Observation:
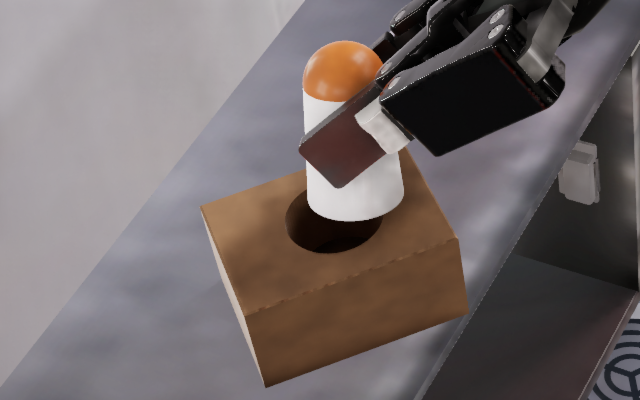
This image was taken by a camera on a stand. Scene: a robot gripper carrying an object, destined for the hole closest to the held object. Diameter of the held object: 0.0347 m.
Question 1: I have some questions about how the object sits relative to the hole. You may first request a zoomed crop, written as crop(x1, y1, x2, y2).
crop(210, 0, 560, 350)
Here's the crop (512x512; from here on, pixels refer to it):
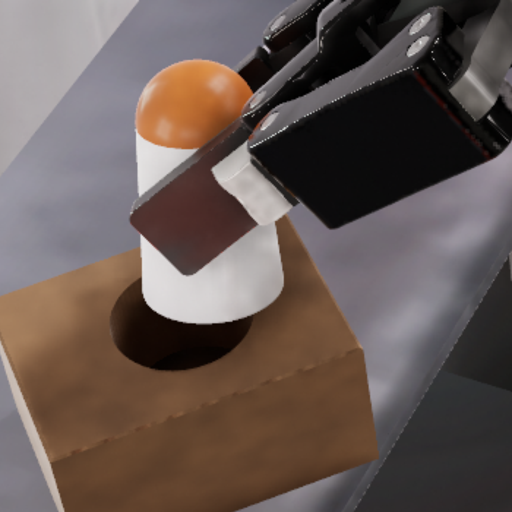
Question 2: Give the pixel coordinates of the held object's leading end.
(213, 287)
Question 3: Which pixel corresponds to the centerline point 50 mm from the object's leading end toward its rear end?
(195, 105)
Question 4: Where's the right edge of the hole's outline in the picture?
(253, 300)
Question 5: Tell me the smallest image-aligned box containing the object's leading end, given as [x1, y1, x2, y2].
[143, 252, 283, 325]
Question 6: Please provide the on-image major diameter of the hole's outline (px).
147 px
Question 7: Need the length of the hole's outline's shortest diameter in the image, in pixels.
105 px
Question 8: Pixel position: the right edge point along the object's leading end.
(283, 278)
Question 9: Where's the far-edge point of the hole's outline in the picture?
(171, 265)
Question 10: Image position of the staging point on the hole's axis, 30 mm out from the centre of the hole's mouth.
(162, 230)
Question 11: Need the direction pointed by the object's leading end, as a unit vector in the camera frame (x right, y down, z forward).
[0.09, 0.86, 0.51]
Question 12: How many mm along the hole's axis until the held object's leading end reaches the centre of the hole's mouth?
4.9 mm
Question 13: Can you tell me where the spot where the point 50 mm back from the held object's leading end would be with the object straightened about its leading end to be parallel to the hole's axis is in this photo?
(182, 138)
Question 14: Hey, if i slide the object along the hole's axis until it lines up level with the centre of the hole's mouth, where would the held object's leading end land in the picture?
(216, 301)
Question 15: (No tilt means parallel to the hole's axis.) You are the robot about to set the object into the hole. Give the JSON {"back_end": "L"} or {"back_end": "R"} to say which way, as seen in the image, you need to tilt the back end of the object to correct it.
{"back_end": "L"}
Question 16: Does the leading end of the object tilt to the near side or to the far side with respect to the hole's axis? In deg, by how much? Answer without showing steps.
near side, 15°
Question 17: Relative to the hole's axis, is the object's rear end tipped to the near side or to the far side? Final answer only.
far side
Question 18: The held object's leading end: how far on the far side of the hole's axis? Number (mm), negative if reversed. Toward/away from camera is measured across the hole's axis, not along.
2.3
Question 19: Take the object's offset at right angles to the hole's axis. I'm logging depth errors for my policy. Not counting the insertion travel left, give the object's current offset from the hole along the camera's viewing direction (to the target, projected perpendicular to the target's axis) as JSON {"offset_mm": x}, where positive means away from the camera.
{"offset_mm": 2.3}
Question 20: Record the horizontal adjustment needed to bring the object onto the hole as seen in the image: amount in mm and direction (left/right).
9.1 mm left
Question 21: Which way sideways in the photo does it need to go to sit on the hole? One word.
left
